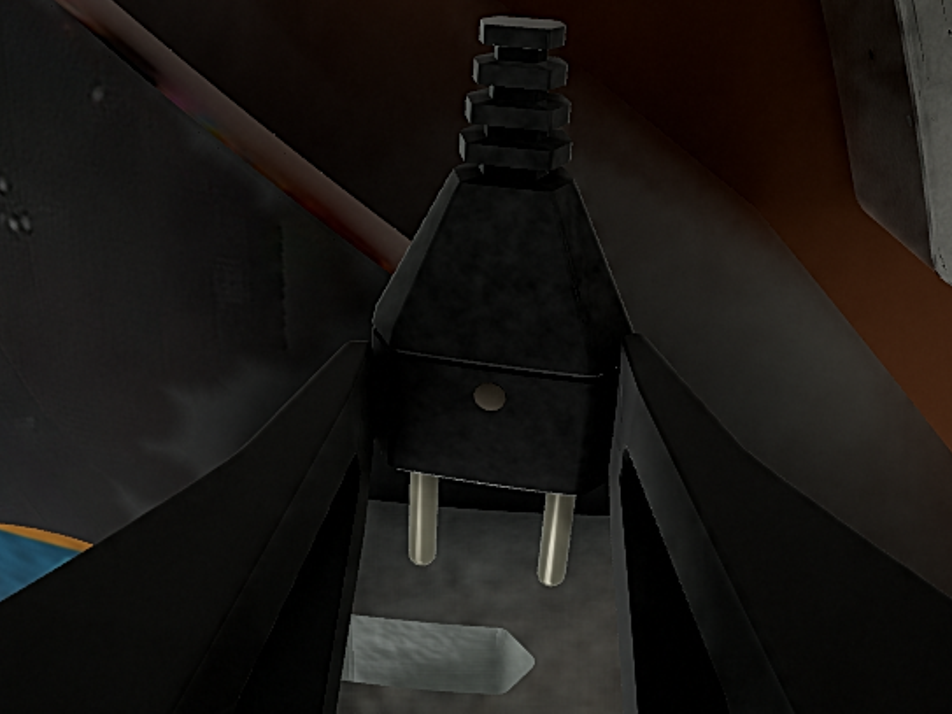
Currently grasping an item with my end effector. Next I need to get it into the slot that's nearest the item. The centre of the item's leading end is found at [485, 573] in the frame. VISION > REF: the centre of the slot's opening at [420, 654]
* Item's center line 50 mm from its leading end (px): [507, 267]
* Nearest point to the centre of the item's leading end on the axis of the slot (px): [424, 577]
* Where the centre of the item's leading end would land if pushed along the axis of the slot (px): [477, 649]
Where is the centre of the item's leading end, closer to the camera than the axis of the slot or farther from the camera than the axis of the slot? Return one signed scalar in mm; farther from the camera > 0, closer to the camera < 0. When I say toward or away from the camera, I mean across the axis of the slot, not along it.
2.0
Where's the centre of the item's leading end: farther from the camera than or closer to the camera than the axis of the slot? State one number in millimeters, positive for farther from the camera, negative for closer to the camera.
2.0
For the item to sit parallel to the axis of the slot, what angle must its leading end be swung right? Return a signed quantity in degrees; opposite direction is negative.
-1
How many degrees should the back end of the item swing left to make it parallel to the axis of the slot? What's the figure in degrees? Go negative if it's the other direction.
-1
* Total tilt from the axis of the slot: 1°
